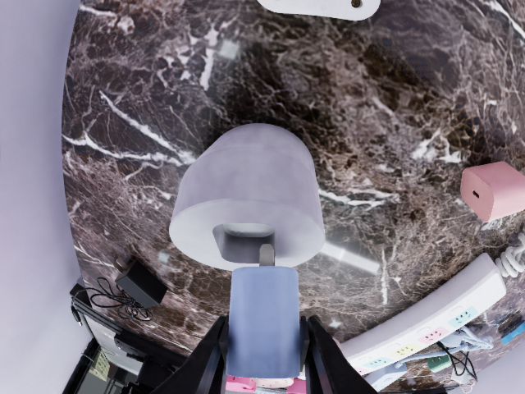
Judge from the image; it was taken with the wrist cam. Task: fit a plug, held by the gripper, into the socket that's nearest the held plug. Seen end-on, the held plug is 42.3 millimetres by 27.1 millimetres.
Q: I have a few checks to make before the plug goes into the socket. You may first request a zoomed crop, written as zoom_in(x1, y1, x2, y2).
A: zoom_in(150, 110, 410, 370)
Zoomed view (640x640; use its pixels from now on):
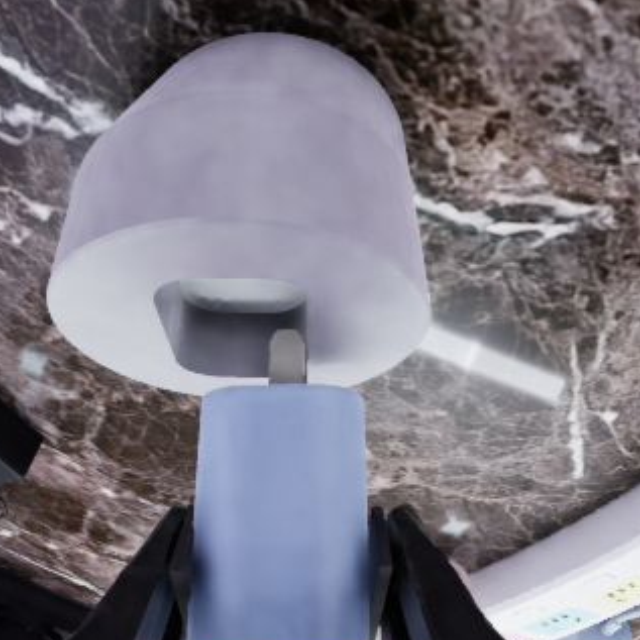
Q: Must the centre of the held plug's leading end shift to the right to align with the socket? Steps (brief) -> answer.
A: Leading end at (289, 344), socket at (237, 336)
Gap along the axis ≈ 1.5 mm
Pushed straight in, it lands at (289, 337)
Its miss has a component of 52.5 px to the right
Scale that way ≈ 5.02 px/mm
Offset = 52.5 / 5.02 = 10.5 mm
Final answer: no
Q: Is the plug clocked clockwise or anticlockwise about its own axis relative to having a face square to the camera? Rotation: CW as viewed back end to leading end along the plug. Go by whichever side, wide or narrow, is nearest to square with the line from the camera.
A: anticlockwise
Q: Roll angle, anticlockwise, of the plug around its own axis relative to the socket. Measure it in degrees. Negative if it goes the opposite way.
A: 5
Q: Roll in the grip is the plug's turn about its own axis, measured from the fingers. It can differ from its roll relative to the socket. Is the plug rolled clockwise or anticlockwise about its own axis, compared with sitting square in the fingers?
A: anticlockwise
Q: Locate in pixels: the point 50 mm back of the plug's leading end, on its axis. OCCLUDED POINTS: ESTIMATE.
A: (285, 602)
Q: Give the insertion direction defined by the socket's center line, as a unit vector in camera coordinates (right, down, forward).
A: [0.01, -0.79, 0.61]
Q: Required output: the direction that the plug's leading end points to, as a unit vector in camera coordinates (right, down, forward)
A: [0.02, -0.80, 0.59]
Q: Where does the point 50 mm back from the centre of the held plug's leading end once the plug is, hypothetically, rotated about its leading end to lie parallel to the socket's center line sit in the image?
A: (288, 602)
